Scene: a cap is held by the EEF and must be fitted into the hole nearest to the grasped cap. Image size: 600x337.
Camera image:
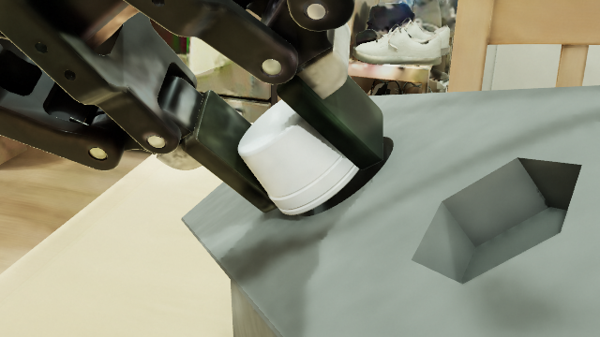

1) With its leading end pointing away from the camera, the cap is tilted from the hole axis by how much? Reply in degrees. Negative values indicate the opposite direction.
5
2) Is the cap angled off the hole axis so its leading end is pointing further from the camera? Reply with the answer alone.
Yes
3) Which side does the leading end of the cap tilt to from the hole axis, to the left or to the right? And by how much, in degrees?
1 degree right
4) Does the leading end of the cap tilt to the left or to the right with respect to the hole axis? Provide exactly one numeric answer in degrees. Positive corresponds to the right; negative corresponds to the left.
1
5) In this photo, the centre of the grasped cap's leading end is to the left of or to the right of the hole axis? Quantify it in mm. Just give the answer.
5 mm left
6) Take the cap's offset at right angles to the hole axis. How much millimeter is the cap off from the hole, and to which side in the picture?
5 mm to the left
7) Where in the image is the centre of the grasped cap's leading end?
(323, 176)
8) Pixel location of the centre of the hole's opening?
(342, 175)
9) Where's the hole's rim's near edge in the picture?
(356, 191)
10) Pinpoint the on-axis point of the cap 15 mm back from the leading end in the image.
(292, 139)
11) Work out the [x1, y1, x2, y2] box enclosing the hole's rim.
[294, 136, 393, 216]
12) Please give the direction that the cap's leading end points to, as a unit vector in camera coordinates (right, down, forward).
[0.60, 0.72, 0.35]
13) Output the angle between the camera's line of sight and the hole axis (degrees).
71
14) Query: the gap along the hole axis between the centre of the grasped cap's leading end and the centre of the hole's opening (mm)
3
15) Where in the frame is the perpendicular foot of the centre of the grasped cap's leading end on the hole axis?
(336, 167)
